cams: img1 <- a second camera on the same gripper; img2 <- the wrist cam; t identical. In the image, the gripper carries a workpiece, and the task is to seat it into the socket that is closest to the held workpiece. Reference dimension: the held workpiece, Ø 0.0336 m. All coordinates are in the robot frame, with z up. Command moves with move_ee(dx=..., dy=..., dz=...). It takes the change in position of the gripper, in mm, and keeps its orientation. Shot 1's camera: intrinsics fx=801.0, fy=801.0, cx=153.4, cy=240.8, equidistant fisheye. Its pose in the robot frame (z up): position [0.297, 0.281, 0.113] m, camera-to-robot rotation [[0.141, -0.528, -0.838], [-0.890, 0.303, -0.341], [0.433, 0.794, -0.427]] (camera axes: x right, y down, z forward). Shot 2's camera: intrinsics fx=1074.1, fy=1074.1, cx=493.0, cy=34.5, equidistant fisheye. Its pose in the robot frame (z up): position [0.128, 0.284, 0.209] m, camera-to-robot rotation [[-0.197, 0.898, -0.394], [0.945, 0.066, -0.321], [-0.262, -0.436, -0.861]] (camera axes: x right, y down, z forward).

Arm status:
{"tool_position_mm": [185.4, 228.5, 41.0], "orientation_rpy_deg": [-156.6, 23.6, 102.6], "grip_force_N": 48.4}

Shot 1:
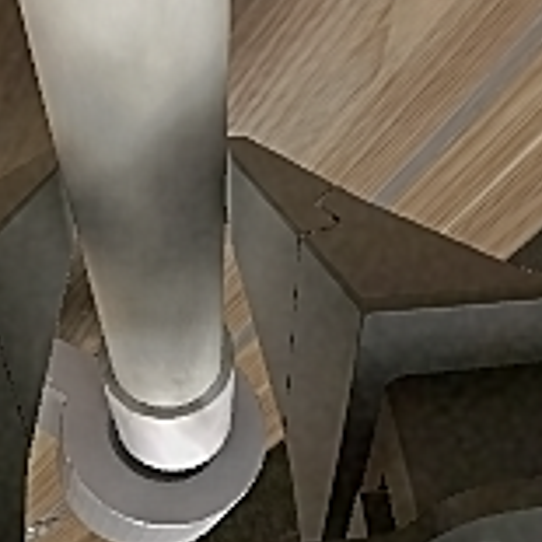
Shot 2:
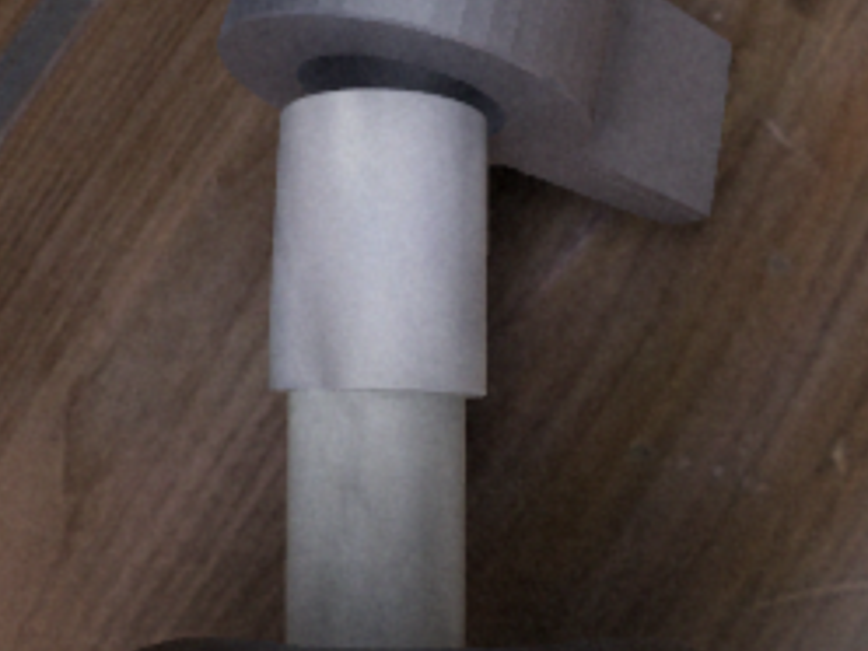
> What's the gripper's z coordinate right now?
41.0

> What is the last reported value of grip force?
48.4 N
